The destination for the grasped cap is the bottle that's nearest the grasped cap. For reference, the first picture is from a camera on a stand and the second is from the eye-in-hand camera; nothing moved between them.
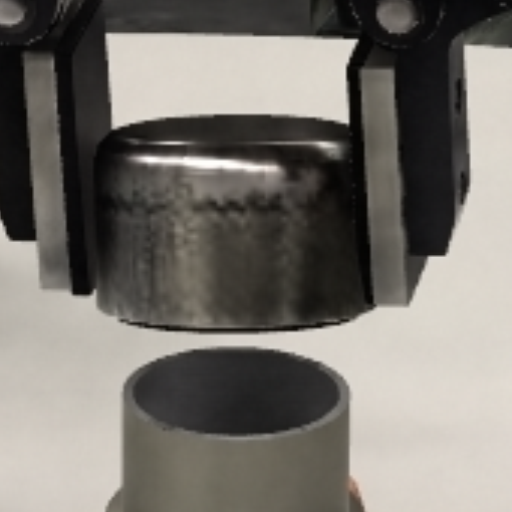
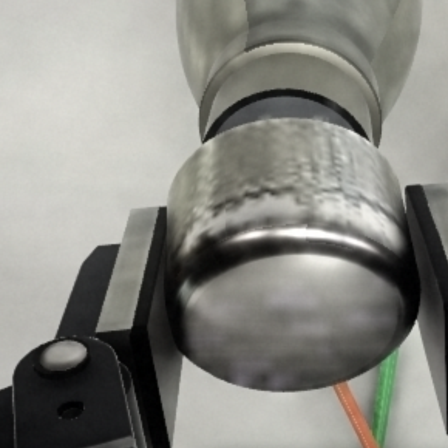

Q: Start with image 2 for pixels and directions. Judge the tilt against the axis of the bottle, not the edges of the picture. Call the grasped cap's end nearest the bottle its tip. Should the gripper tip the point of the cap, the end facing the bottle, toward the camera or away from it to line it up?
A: Away from it
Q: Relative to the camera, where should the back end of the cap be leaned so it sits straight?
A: Toward the camera
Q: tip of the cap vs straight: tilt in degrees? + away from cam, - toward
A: -14°
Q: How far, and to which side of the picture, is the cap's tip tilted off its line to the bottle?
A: 6° to the left
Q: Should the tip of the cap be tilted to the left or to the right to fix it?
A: The tip should be tilted to the right.
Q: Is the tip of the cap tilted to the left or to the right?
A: The tip is tilted to the left.
